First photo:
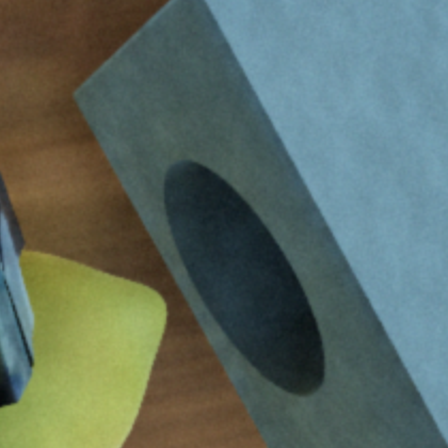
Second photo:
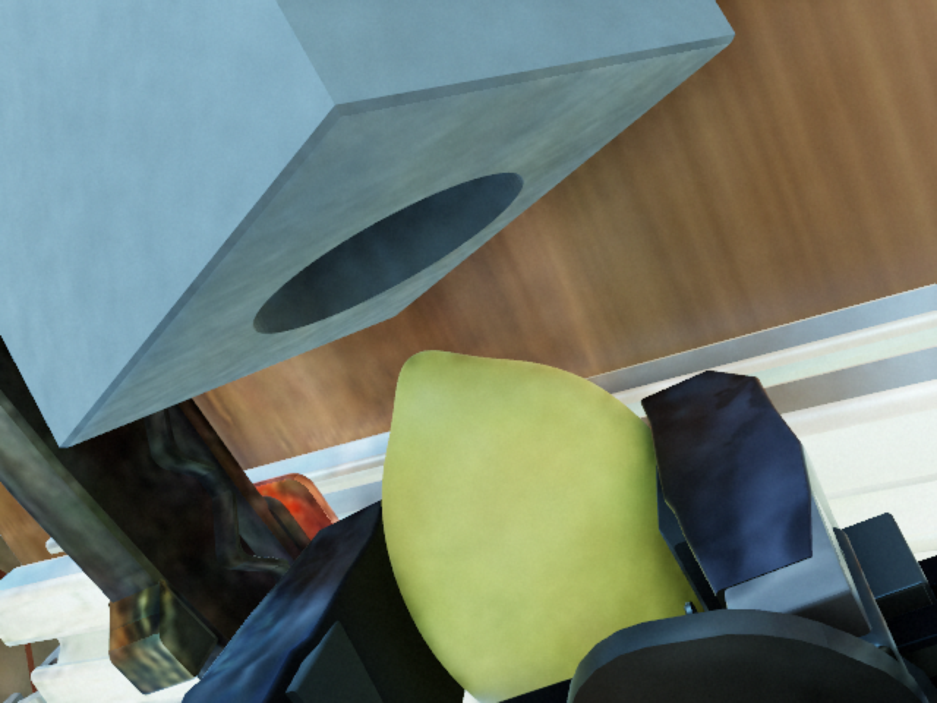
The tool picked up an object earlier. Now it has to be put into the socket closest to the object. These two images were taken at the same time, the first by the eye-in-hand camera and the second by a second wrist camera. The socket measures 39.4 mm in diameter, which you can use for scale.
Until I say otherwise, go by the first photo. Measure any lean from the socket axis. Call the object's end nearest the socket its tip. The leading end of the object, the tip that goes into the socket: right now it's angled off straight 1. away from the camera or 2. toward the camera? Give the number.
2
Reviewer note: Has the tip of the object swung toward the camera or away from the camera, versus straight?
The tip has swung 11° toward the camera.
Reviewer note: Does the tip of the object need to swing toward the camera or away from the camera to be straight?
The tip needs to swing 11° away from the camera.
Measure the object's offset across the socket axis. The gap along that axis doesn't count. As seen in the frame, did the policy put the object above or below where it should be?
Above
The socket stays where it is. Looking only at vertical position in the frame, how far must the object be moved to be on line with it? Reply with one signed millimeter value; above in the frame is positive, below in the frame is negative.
-3.0 mm
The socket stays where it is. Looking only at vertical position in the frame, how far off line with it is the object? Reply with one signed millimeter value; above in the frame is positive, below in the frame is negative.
+3.0 mm
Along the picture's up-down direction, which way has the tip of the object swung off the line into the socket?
Downward
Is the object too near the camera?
Yes
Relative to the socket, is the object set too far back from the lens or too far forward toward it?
Too far forward toward the lens, 2.8 mm.
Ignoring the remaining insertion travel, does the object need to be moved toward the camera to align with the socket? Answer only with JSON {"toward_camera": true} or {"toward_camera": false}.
{"toward_camera": false}
